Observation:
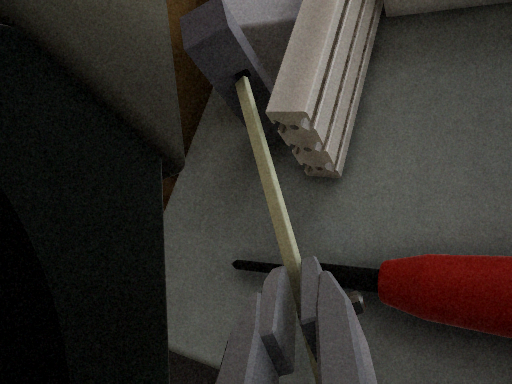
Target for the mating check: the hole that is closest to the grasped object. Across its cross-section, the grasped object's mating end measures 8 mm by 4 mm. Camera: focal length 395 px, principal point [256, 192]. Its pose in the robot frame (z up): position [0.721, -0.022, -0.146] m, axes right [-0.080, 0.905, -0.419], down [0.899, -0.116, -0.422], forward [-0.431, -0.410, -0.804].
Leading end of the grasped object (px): [241, 80]
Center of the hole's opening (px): [241, 76]
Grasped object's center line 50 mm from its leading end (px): [262, 154]
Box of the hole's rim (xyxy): [230, 68, 251, 83]
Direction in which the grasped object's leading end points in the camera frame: [-0.23, -0.87, 0.44]
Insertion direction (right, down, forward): [-0.19, -0.82, 0.53]
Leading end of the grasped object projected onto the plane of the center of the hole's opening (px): [240, 77]
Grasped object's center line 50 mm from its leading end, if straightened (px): [258, 149]

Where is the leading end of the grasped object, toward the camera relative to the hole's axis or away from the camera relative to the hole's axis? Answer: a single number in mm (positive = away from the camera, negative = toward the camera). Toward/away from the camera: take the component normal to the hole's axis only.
1

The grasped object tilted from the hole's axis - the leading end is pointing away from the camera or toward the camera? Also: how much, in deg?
Toward, 6°

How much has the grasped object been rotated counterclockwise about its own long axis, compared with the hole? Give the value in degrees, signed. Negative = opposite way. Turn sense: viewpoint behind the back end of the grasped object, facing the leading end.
24

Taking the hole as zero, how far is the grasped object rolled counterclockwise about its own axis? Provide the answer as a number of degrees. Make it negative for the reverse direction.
24

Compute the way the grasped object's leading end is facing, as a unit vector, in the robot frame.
[-0.95, -0.28, 0.11]

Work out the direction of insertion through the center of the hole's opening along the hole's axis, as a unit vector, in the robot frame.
[-0.96, -0.29, 0.00]

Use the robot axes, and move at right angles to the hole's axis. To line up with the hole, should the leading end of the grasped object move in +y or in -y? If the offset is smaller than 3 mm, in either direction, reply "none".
none

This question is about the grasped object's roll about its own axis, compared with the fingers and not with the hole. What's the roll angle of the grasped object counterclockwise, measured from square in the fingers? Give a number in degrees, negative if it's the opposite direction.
27

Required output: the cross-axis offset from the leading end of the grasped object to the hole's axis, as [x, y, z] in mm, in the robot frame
[-0.3, 0.8, 0.7]
